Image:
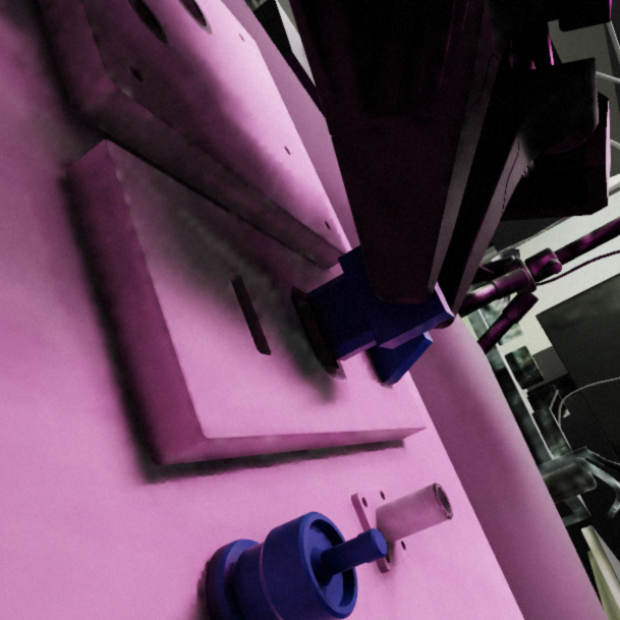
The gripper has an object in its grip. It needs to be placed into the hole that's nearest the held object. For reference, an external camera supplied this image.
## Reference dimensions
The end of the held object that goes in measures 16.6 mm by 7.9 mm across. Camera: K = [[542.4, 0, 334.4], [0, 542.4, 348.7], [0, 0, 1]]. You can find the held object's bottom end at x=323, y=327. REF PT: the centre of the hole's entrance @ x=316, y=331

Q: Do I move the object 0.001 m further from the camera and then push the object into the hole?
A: No. Twist the object 5° clockwise, as seen from its tail end. Then make that move, and guide it straight in.
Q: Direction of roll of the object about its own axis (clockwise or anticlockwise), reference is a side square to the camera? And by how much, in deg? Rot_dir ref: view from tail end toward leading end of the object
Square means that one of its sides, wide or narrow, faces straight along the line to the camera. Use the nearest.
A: clockwise, 14°
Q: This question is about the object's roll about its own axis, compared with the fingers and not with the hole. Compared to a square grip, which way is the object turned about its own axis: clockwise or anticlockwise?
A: anticlockwise
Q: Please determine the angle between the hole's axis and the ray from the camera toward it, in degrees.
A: 71°
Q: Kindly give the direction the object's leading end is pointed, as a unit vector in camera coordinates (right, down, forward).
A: [-0.85, 0.44, 0.30]
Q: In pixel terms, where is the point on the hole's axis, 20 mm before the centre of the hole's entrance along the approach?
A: x=392, y=288
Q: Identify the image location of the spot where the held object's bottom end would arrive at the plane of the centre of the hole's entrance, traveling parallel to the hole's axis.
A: x=315, y=332
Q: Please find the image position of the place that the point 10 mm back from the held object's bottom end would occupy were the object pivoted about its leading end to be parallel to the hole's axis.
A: x=361, y=306
